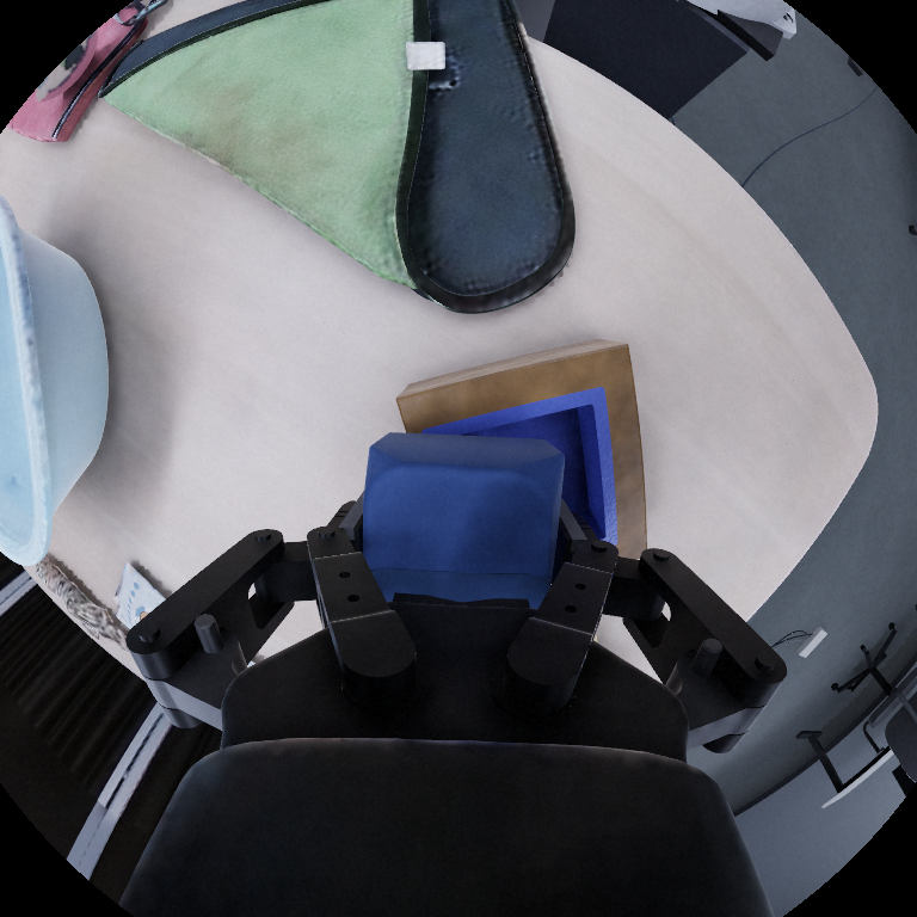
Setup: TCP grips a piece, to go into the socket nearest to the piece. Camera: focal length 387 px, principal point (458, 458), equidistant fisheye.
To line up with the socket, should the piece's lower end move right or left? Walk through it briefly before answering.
Leading end at (463, 513), socket at (532, 494)
Gap along the axis ≈ 8.0 mm
Pushed straight in, it lands at (463, 504)
Its miss has a component of 69.6 px left
Scale that way ≈ 2.28 px/mm
Offset = 69.6 / 2.28 = 30.5 mm
So: right

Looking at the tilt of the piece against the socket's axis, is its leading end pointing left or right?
left

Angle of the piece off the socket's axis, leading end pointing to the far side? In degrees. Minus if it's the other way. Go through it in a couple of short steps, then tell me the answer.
Leading end at (463, 513)
50 mm back along its center line: (462, 568)
If it were straight, that would be at (460, 588)
The difference has a component of 18.4 px to the near side
At about 2.57 px/mm, that's 18.4 / 2.57 = 7.2 mm
Its rear end leans asin(7.2 / 50) = 8° that way, so its leading end points to the far side
So: 8

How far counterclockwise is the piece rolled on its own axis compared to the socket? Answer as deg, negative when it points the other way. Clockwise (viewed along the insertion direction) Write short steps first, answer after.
Across its leading end, its midline runs from (387, 509) to (538, 515)
Matched to the socket, that would run from (391, 529) to (537, 494)
So it's rolled about 17° clockwise
So: -17

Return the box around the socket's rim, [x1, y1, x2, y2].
[438, 403, 609, 569]

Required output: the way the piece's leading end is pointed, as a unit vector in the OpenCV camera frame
[0.02, -0.20, 0.98]

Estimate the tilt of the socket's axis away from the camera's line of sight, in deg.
27 degrees

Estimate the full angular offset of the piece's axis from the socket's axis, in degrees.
9 degrees
